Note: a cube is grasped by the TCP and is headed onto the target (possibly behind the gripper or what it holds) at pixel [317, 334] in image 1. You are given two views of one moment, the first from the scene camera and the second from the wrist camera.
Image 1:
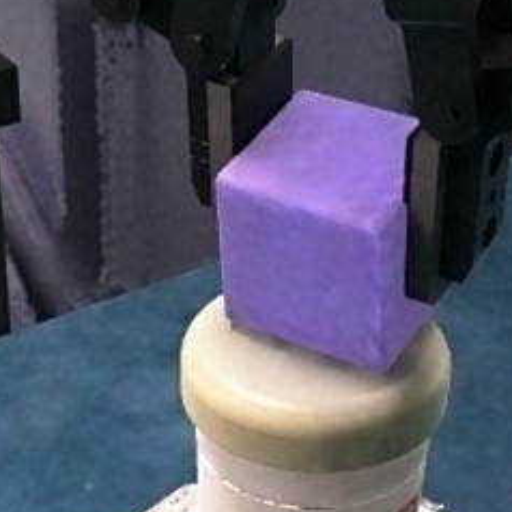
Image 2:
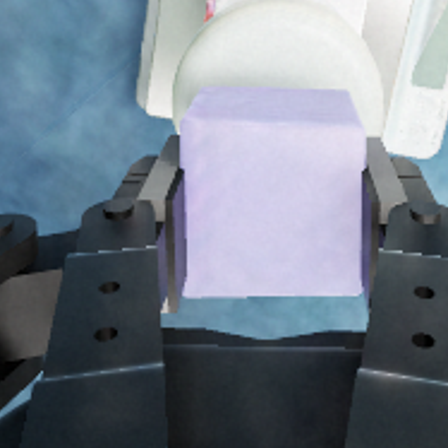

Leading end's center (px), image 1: (341, 298)
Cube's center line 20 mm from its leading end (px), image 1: (340, 219)
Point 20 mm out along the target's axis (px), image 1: (321, 248)
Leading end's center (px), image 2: (275, 155)
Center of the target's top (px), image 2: (276, 113)
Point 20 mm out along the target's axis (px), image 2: (275, 147)
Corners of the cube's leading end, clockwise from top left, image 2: (198, 85), (351, 84), (351, 224), (202, 224)
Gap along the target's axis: 3 mm
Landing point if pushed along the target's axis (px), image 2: (275, 149)
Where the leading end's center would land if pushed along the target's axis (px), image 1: (340, 311)

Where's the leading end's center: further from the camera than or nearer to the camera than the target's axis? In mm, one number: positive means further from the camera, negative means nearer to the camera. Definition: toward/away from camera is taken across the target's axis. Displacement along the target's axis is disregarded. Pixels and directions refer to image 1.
9

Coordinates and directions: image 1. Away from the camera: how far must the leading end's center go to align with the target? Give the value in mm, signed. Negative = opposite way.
-9

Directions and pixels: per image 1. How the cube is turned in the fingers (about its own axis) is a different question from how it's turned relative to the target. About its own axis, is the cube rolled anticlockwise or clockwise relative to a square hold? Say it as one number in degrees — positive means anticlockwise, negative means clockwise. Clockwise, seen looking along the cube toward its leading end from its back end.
1

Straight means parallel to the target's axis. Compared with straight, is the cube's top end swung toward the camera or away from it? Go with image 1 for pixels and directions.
The top end is swung toward the camera.

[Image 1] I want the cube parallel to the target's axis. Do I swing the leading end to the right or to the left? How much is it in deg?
Left, 3°
